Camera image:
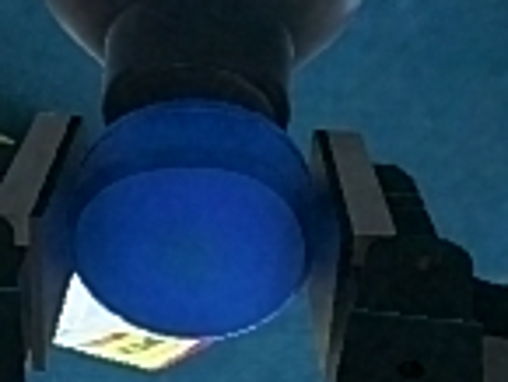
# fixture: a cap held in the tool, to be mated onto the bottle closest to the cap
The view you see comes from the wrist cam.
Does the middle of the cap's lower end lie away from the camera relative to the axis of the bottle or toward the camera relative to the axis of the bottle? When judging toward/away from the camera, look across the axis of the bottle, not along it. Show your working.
Leading end at (194, 196), bottle at (195, 125)
Gap along the axis ≈ 7.9 mm
Pushed straight on, it lands at (195, 154)
Its miss has a component of 29.1 px away from the camera
Scale that way ≈ 4.25 px/mm
Offset = 29.1 / 4.25 = 6.8 mm
So: away
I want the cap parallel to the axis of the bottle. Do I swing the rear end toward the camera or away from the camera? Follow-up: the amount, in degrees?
22° away
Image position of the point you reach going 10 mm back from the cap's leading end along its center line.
(192, 234)
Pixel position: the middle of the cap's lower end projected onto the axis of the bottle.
(194, 167)
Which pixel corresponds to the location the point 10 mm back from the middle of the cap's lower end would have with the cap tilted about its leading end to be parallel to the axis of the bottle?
(192, 253)
